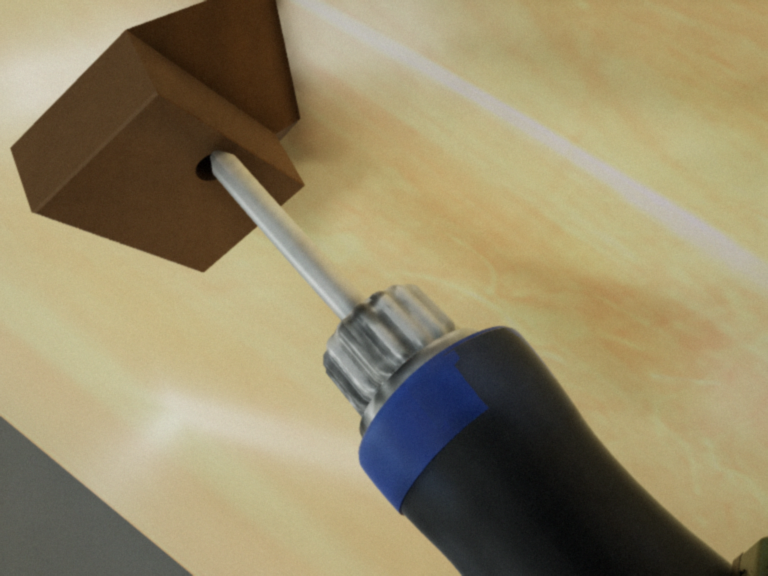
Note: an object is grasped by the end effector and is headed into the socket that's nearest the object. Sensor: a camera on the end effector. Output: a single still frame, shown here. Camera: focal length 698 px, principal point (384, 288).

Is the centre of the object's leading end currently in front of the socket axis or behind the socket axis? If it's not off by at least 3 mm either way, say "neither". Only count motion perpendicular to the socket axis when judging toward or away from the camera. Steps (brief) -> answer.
Leading end at (216, 155), socket at (213, 167)
Gap along the axis ≈ 0.9 mm
Pushed straight in, it lands at (214, 152)
Its miss has a component of 12.5 px toward the viewer
Scale that way ≈ 2.98 px/mm
Offset = 12.5 / 2.98 = 4.2 mm
Answer: In front
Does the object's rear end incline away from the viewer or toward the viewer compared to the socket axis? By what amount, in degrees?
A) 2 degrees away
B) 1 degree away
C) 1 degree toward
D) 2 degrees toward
D
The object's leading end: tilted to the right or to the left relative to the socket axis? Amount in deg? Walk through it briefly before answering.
Leading end at (216, 155)
50 mm back along its center line: (341, 305)
If it were straight, that would be at (307, 332)
The difference has a component of 42.1 px to the right
At about 5.15 px/mm, that's 42.1 / 5.15 = 8.2 mm
Its rear end leans asin(8.2 / 50) = 9° that way, so its leading end points to the left
Answer: 9 degrees left
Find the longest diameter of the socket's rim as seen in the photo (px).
38
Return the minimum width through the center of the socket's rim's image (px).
25
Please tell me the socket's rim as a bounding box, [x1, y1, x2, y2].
[195, 152, 231, 180]
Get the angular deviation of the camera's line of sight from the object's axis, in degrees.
47
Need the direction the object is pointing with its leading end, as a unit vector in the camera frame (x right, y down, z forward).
[-0.60, -0.67, 0.44]
